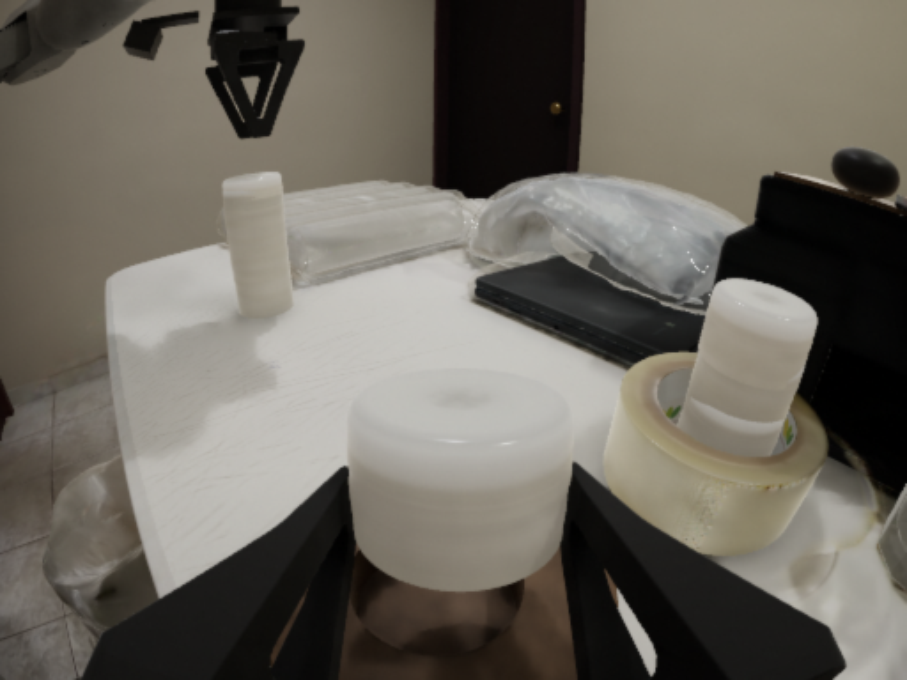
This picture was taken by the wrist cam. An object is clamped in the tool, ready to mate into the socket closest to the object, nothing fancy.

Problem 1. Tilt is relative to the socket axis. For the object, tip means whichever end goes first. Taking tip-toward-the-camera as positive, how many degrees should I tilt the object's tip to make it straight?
-14 degrees
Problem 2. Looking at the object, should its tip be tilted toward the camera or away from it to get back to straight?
away
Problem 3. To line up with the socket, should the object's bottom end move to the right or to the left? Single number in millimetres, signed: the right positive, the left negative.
-6.2
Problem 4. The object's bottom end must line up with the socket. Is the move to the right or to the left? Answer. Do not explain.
left
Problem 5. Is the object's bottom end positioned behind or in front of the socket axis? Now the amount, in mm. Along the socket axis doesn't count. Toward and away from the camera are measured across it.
3.9 mm in front
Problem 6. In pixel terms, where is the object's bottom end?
(458, 521)
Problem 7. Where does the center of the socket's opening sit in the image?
(435, 578)
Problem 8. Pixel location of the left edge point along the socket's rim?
(348, 574)
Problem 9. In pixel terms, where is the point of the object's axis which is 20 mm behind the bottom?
(459, 453)
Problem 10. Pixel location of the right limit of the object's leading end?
(560, 518)
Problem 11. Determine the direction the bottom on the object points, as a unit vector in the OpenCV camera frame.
[-0.01, 0.98, 0.22]
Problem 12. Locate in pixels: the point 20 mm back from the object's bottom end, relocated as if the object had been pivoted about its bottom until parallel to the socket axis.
(460, 465)
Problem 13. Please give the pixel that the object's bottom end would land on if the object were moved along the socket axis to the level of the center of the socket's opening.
(455, 588)
